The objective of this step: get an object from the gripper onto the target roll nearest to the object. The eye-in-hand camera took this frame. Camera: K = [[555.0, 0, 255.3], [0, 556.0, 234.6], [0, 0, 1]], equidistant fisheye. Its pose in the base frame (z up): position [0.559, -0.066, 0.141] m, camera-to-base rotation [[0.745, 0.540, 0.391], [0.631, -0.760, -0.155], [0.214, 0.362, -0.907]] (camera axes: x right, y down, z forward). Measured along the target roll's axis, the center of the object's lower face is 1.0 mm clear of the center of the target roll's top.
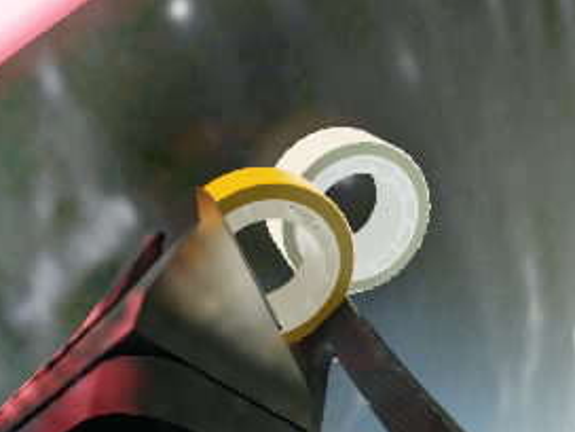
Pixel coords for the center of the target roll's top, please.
(359, 220)
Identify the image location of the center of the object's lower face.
(256, 250)
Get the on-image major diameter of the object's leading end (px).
172 px
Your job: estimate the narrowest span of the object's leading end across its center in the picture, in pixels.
154 px
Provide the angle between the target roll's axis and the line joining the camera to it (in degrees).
31 deg
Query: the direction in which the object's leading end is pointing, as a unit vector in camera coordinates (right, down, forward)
[-0.22, -0.37, 0.90]
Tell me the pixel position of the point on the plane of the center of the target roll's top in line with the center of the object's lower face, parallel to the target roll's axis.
(255, 249)
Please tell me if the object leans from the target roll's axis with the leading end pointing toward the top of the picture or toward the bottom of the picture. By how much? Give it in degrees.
0 deg
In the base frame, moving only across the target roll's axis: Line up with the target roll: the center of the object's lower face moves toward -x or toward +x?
+x
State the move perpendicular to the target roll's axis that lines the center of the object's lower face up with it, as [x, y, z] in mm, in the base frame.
[17.2, 21.7, 0.0]
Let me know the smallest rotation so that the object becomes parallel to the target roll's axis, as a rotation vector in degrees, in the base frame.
[0, -1, 0]
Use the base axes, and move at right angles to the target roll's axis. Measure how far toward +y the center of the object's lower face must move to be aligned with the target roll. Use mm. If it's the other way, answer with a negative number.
21.7
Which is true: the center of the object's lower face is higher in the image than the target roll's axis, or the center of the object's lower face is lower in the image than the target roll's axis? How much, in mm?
Lower, 5.4 mm
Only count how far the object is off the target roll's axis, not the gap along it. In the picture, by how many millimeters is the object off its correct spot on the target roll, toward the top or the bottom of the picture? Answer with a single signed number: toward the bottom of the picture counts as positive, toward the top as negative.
+5.4 mm
